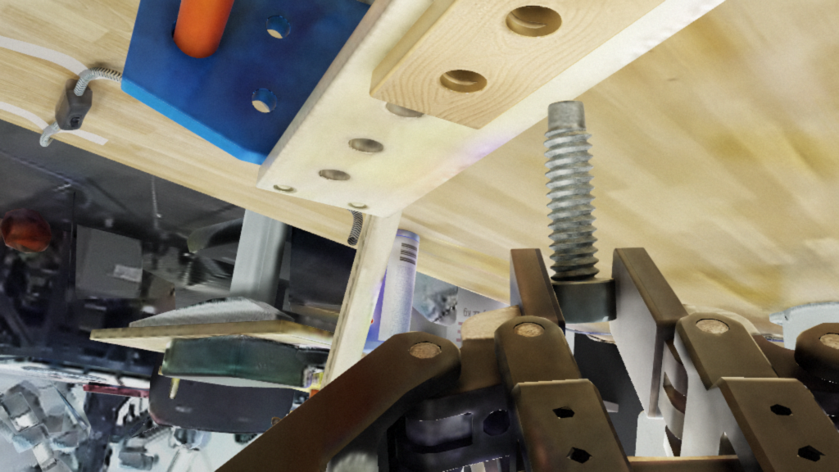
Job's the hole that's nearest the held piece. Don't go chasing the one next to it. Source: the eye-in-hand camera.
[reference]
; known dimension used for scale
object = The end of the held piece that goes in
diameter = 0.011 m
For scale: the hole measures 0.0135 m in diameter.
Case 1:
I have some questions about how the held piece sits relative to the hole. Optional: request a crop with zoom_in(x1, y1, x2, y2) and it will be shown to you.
zoom_in(420, 0, 740, 320)
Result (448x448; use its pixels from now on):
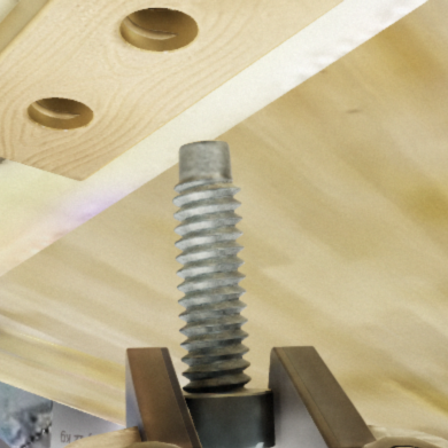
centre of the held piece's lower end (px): (203, 144)
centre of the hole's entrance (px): (158, 31)
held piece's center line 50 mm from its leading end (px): (219, 441)
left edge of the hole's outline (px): (119, 30)
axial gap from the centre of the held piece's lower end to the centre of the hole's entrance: 20.8 mm
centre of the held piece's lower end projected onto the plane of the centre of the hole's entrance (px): (209, 36)
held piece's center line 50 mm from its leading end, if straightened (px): (186, 436)
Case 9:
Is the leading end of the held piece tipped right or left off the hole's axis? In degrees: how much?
left, 7 deg
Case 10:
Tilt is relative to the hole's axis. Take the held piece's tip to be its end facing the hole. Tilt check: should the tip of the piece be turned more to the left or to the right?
right
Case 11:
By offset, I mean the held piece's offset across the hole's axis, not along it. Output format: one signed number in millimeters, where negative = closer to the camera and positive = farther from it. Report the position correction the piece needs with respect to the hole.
-1.2
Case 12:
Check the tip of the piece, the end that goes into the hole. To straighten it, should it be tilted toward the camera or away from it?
Away from it
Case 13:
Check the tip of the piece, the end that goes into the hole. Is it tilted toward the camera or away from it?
Toward the camera
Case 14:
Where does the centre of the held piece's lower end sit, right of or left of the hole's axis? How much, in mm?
right, 8.8 mm
